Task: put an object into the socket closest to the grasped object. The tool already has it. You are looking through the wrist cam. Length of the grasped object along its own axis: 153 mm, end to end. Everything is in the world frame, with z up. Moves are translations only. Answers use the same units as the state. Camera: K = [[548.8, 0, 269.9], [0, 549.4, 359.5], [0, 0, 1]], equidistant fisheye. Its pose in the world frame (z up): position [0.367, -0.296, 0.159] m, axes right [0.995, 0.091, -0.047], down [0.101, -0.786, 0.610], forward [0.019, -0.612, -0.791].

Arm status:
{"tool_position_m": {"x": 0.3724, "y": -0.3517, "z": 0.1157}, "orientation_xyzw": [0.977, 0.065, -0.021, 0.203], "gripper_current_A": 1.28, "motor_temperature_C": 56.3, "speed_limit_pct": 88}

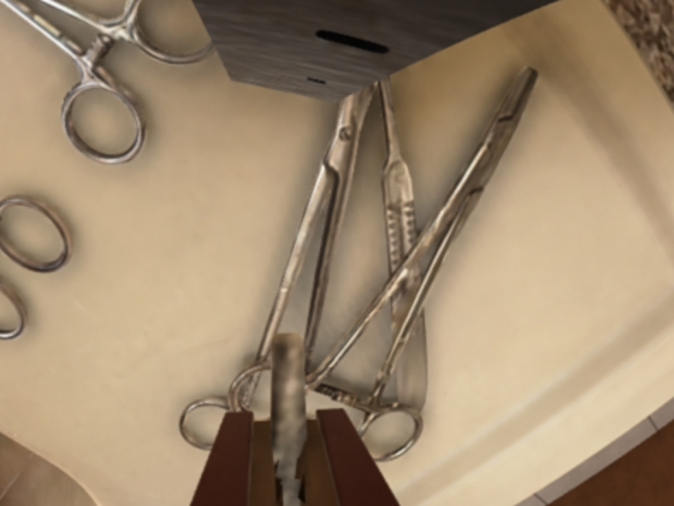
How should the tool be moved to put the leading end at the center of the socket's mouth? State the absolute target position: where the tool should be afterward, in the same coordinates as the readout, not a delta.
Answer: {"x": 0.3754, "y": -0.3247, "z": 0.1059}
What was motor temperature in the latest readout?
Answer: 56.3 C
